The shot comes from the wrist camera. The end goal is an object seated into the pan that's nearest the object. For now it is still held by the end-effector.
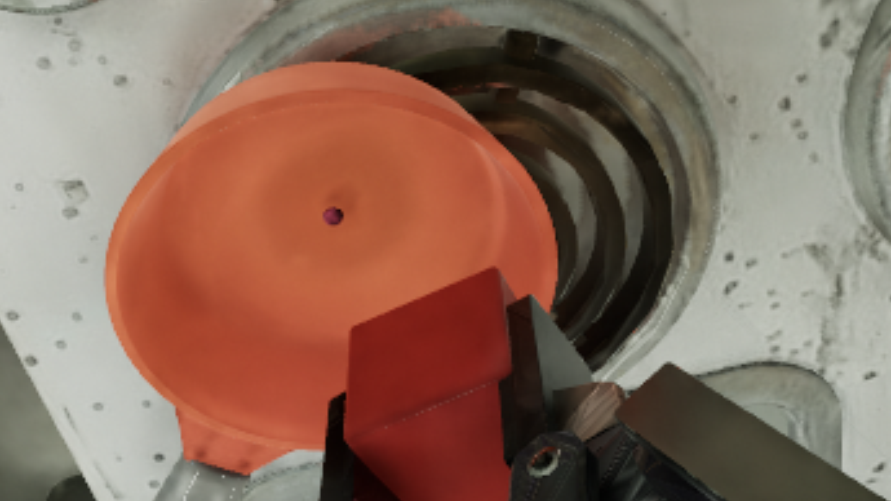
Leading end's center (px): (457, 349)
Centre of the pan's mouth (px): (335, 289)
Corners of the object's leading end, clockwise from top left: (346, 325), (496, 261), (563, 373), (421, 430)
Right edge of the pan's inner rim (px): (544, 259)
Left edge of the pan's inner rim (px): (123, 320)
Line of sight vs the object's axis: 40.2 degrees
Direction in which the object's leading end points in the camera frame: [-0.02, -0.52, 0.85]
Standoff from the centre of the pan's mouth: 22.6 mm
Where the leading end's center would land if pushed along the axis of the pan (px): (441, 276)

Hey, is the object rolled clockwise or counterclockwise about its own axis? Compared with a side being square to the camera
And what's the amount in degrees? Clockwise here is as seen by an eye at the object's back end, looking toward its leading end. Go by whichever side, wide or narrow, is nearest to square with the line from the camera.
Counterclockwise, 23.1 degrees

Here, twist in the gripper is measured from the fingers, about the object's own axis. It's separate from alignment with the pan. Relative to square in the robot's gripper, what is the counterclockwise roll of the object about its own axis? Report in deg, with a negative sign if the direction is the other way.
-6.6

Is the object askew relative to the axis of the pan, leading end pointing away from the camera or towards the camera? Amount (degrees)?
Away, 1.2 degrees
